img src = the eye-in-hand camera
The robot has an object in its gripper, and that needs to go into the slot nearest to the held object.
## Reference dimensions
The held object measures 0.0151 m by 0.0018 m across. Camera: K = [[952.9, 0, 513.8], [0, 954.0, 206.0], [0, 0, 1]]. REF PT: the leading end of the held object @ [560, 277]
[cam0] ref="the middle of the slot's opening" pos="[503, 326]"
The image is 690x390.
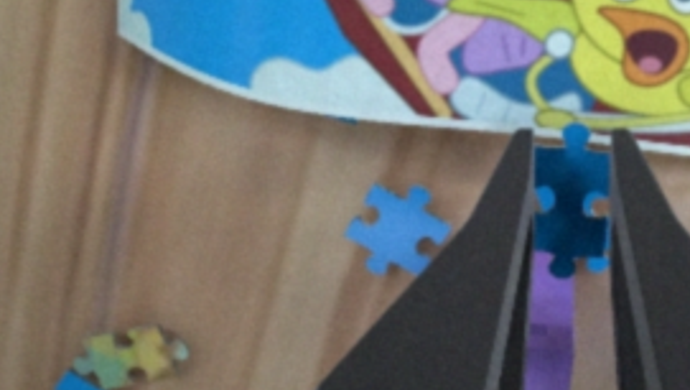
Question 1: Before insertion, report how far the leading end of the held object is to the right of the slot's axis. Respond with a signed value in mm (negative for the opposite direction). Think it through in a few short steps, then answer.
Leading end at [560, 277], slot at [503, 326]
Gap along the axis ≈ 12.1 mm
Pushed straight in, it lands at [553, 331]
Its miss has a component of 50.3 px to the right
Scale that way ≈ 5.12 px/mm
Offset = 50.3 / 5.12 = 9.8 mm
Answer: 9.8
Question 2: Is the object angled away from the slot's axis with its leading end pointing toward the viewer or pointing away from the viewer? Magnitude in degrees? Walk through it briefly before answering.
Leading end at [560, 277]
30 mm back along its center line: [577, 122]
If it were straight, that would be at [580, 129]
The difference has a component of 8.1 px away from the viewer
At about 1.83 px/mm, that's 8.1 / 1.83 = 4.4 mm
Its back end leans asin(4.4 / 30) = 8° that way, so its leading end points toward the viewer
Answer: 8 degrees toward
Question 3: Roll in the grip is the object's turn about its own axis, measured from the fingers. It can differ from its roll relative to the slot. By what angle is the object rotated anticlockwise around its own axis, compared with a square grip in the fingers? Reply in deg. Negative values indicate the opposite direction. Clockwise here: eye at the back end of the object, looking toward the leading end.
-1
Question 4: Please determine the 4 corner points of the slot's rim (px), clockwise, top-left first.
[461, 316], [548, 325], [547, 336], [459, 326]
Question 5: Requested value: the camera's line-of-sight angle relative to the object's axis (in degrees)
70
